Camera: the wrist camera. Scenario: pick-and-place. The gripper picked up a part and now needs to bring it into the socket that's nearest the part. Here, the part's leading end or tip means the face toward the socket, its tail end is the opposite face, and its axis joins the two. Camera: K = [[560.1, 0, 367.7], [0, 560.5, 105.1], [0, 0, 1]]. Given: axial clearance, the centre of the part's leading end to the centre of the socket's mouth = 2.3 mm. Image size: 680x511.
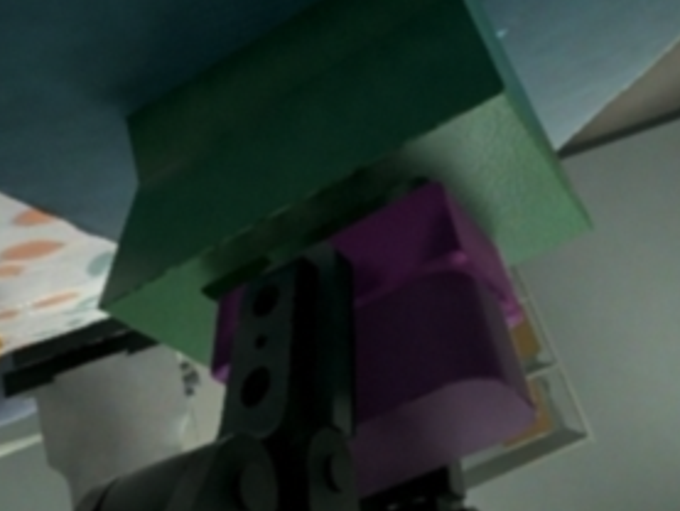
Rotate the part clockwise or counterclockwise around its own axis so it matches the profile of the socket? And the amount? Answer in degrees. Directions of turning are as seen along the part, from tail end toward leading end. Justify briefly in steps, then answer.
Across its leading end, its midline runs from (258,327) to (471,216)
Matched to the socket, that would run from (257,327) to (471,217)
So it's rolled about 0°
=> 0 degrees
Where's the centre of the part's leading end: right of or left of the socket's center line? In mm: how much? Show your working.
Leading end at (358,275), socket at (344,270)
Gap along the axis ≈ 2.3 mm
Pushed straight in, it lands at (357,267)
Its miss has a component of 13.7 px right
Scale that way ≈ 4.01 px/mm
Offset = 13.7 / 4.01 = 3.4 mm
=> right, 3.4 mm
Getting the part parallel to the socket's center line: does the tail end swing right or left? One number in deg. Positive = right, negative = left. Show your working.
Leading end at (358,275)
30 mm back along its center line: (373,398)
If it were straight, that would be at (368,400)
The difference has a component of 4.6 px right
At about 4.92 px/mm, that's 4.6 / 4.92 = 0.9 mm
Its tail end leans asin(0.9 / 30) = 2° that way, so its leading end points left
=> -2
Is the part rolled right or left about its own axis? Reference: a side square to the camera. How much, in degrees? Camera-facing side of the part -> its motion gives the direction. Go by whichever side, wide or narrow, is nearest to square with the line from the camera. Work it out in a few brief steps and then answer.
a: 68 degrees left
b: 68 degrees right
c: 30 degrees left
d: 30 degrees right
Across its leading end, its midline runs from (258,327) to (471,216)
Square to the camera, that would run from (228,293) to (485,258)
So it's rolled about 30° left
=> c
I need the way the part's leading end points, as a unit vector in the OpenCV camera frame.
[-0.11, -0.59, 0.80]
